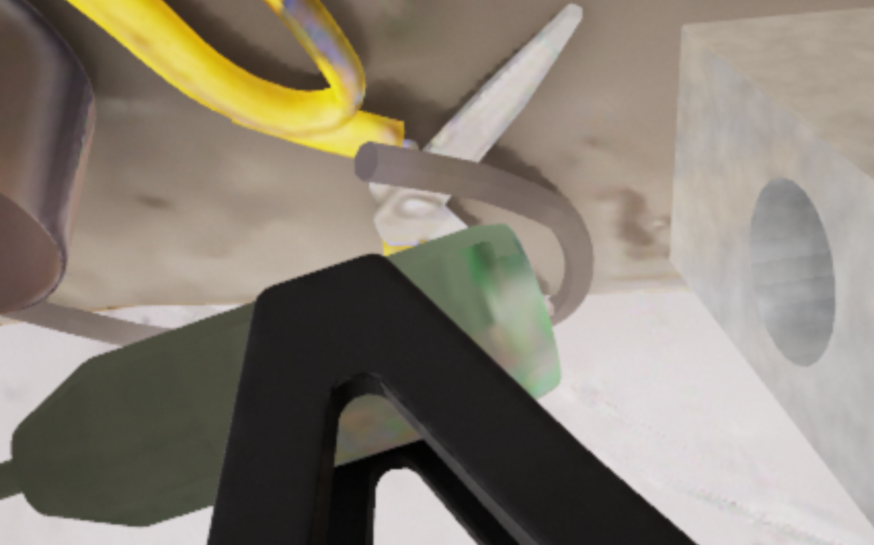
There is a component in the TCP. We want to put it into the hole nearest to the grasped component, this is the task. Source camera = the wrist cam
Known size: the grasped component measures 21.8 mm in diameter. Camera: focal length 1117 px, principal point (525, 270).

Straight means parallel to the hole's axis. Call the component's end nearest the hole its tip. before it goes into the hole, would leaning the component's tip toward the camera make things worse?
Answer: yes
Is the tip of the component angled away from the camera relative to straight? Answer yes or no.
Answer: no
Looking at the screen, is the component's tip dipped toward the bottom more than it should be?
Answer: No
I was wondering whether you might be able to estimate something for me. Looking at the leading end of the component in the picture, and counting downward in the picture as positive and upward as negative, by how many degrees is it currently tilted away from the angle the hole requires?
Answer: -10°
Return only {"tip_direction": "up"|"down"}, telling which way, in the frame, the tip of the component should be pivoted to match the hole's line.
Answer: {"tip_direction": "down"}
